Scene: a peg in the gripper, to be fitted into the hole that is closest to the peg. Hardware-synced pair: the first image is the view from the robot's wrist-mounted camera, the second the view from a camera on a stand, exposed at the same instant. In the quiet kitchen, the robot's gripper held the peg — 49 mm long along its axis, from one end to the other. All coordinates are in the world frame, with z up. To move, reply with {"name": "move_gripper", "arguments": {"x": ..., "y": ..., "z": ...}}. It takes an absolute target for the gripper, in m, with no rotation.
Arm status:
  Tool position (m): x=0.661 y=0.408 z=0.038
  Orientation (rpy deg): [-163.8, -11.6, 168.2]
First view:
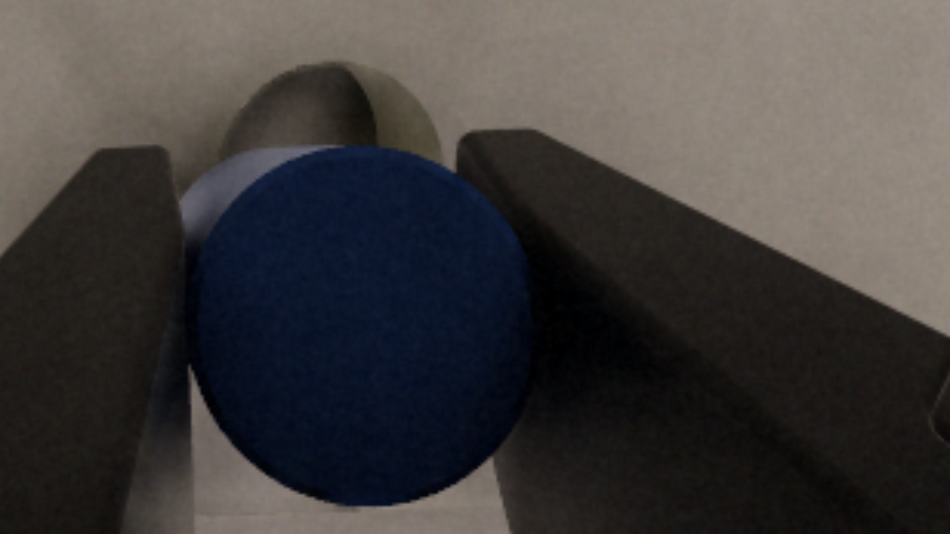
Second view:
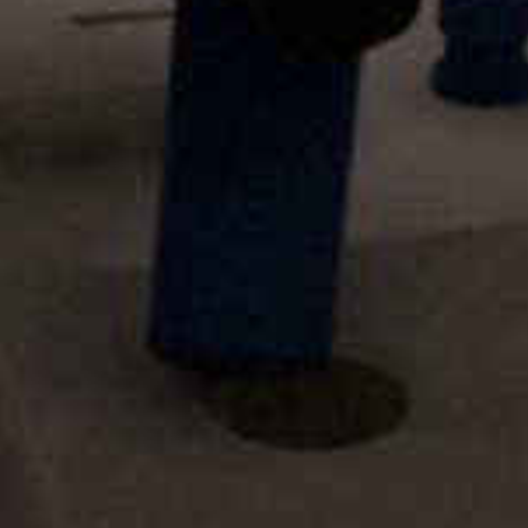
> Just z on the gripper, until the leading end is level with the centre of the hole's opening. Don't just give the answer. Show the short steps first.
Now at x=0.661 y=0.408 z=0.038
Move by x=0.000 y=0.000 z=-0.002
x: 0.661 + 0.000 = 0.661
y: 0.408 + 0.000 = 0.408
z: 0.038 - 0.002 = 0.036
=> {"name": "move_gripper", "arguments": {"x": 0.661, "y": 0.408, "z": 0.036}}
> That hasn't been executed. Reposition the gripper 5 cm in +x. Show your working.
Now at x=0.661 y=0.408 z=0.038
Move by x=0.050 y=0.000 z=0.000
x: 0.661 + 0.050 = 0.711
y: 0.408 + 0.000 = 0.408
z: 0.038 + 0.000 = 0.038
=> {"name": "move_gripper", "arguments": {"x": 0.711, "y": 0.408, "z": 0.038}}
